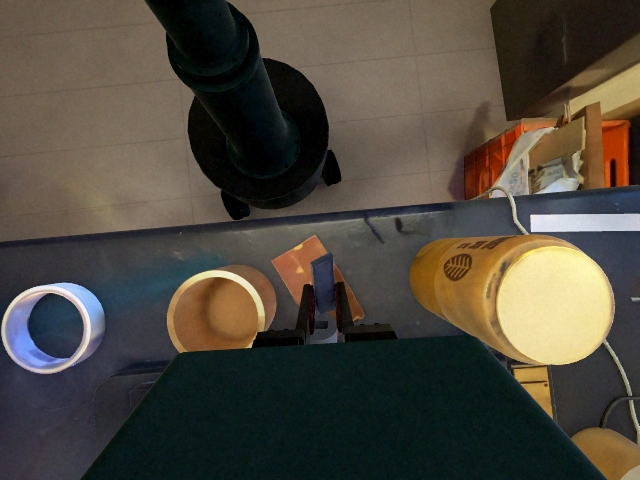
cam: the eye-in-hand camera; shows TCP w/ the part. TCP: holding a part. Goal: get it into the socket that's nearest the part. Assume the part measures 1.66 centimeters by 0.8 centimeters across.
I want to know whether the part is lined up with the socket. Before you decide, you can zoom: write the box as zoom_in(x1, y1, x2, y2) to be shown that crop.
zoom_in(260, 240, 380, 360)
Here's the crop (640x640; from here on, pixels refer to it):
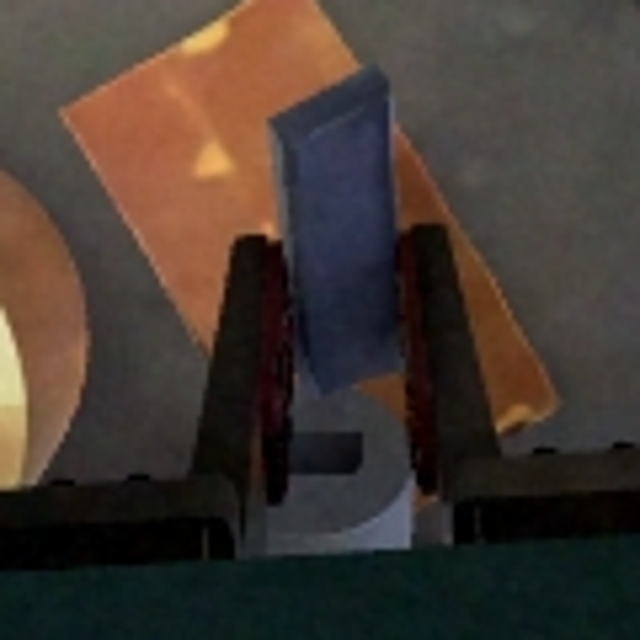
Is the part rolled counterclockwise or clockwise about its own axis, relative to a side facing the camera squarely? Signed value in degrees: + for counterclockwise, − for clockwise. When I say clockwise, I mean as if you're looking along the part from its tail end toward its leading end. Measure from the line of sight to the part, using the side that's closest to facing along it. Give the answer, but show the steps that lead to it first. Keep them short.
Across its leading end, its midline runs from (303, 389) to (402, 359)
Square to the camera, that would run from (300, 379) to (405, 370)
So it's rolled about 17° counterclockwise
Final answer: 17
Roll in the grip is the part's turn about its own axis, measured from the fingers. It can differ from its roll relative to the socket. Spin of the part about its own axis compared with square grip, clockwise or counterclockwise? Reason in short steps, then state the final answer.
Across its leading end, its midline runs from (303, 389) to (402, 359)
Square in the fingers, that would run from (300, 378) to (405, 371)
So it's rolled about 19° counterclockwise
Final answer: Counterclockwise
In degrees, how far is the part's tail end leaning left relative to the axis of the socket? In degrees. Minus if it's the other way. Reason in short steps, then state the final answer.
Leading end at (353, 374)
50 mm back along its center line: (330, 101)
If it were straight, that would be at (358, 100)
The difference has a component of 28.4 px left
At about 7.14 px/mm, that's 28.4 / 7.14 = 4.0 mm
Its tail end leans asin(4.0 / 50) = 5° that way, so its leading end points right
Final answer: 5
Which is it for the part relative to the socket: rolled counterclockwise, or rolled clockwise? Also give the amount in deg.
19° counterclockwise
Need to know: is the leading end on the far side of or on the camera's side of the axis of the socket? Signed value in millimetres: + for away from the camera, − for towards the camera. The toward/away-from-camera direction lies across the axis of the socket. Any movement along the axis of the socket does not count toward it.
-4.7
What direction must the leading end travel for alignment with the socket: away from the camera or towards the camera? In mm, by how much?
4.7 mm away
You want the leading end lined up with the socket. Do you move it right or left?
Left
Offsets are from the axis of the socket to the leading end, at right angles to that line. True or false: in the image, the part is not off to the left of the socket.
True
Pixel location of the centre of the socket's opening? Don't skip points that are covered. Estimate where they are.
(309, 452)
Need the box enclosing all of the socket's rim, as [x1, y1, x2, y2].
[254, 432, 363, 474]
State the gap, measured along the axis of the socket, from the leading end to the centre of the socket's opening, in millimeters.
21.4
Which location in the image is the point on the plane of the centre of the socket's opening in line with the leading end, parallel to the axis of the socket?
(351, 474)
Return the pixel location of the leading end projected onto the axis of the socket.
(309, 353)
